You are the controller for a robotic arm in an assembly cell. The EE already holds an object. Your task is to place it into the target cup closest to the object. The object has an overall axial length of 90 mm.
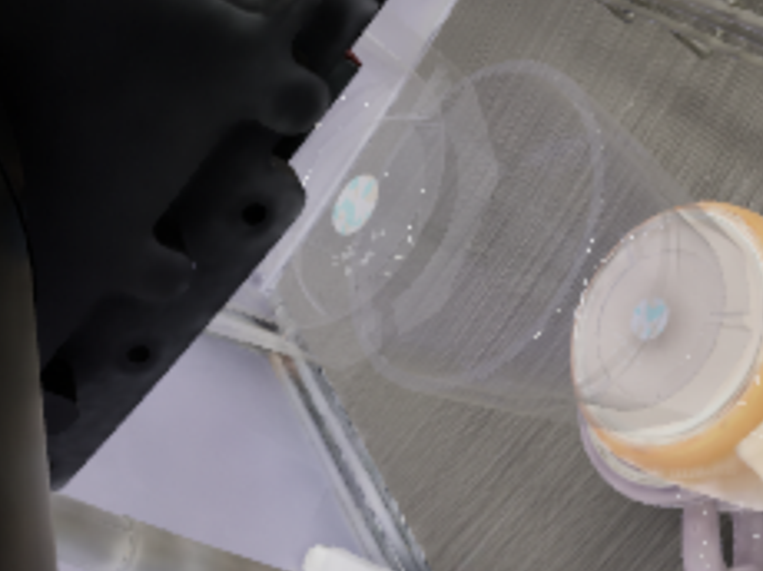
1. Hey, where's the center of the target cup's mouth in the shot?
(463, 220)
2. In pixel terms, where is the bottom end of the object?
(374, 215)
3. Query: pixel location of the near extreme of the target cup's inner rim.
(569, 271)
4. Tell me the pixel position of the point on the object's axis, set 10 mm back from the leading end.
(339, 195)
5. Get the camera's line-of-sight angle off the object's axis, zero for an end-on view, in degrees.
54
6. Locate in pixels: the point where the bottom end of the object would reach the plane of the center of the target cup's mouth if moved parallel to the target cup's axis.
(479, 266)
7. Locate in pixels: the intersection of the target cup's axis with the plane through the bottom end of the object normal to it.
(362, 167)
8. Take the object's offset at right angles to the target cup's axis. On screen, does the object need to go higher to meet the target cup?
Yes
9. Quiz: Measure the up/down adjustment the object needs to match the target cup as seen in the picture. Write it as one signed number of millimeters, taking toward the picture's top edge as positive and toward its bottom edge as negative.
+7.9 mm
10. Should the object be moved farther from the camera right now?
Yes
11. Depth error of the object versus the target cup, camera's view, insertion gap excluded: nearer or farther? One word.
nearer
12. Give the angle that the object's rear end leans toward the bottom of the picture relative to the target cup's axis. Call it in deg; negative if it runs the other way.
-3
